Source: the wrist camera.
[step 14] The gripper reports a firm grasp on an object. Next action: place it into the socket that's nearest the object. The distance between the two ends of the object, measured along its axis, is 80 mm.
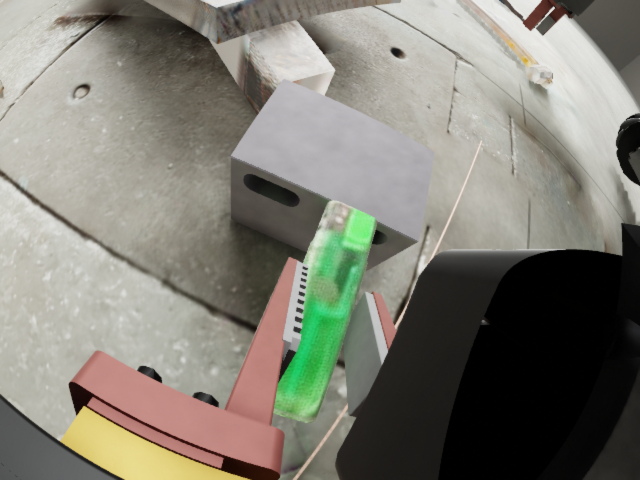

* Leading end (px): (351, 214)
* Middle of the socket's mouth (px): (359, 230)
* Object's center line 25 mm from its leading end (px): (333, 270)
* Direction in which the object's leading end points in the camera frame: [0.32, -0.87, 0.38]
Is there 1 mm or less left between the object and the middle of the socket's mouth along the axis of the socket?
Yes
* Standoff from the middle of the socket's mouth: 0 mm
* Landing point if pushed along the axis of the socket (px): (352, 213)
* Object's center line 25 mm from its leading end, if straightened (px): (332, 270)
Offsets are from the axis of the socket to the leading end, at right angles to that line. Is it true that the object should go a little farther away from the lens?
Yes
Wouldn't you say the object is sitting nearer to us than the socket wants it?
Yes
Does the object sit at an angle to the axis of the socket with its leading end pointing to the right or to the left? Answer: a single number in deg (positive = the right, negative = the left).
-1
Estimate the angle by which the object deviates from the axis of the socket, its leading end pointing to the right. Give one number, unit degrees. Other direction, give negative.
-1
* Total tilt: 1°
